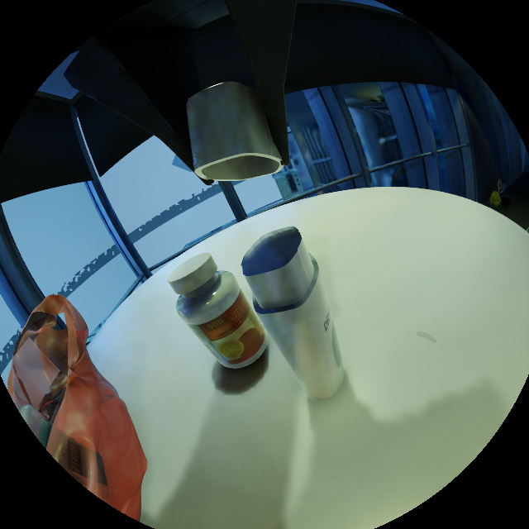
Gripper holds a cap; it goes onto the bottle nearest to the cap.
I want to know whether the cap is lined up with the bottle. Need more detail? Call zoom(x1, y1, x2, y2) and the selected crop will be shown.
zoom(100, 40, 370, 310)
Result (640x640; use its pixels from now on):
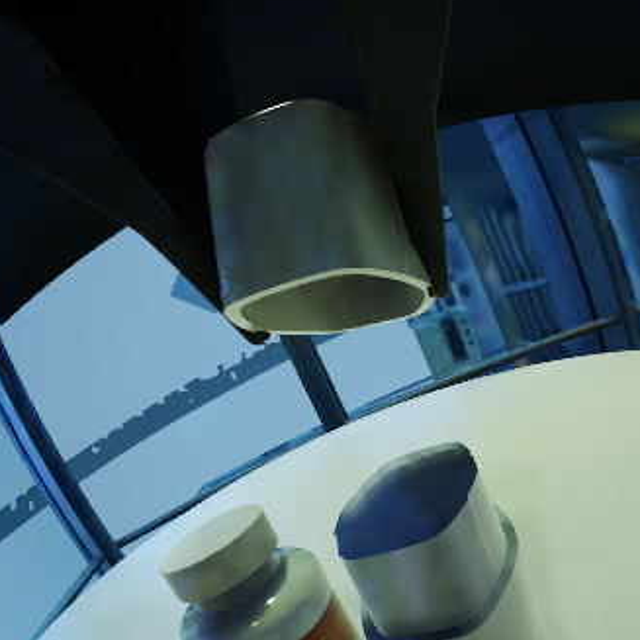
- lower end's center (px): [342, 310]
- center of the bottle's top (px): [407, 489]
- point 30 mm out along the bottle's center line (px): [336, 325]
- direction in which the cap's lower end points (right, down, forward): [0.18, 0.95, 0.27]
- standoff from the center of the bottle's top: 32.0 mm
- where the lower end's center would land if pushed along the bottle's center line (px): [414, 480]
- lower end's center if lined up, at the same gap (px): [331, 313]

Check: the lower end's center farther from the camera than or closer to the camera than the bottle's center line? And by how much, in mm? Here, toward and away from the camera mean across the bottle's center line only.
farther, 2.7 mm

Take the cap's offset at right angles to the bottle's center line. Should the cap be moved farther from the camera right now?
No

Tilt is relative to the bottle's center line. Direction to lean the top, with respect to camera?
Toward the camera.

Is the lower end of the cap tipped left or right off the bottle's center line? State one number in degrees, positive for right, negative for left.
-12.4

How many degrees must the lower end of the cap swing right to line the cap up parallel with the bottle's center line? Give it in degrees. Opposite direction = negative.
12.4
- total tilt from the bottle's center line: 15.7°
